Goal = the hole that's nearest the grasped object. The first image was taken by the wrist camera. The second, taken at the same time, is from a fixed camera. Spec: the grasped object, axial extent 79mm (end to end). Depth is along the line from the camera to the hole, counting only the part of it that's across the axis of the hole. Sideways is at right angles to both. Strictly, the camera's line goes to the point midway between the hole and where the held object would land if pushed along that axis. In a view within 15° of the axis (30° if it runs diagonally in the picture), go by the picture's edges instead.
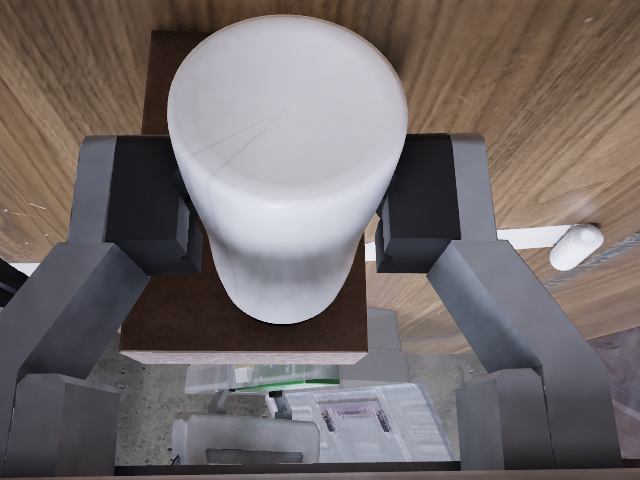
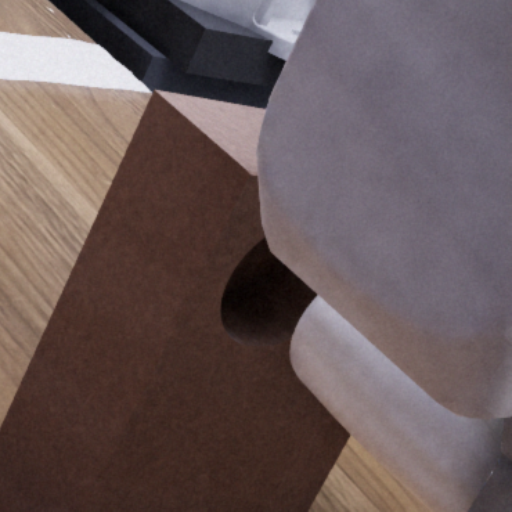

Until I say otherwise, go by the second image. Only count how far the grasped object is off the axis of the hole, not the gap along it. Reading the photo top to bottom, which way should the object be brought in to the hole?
Toward the bottom
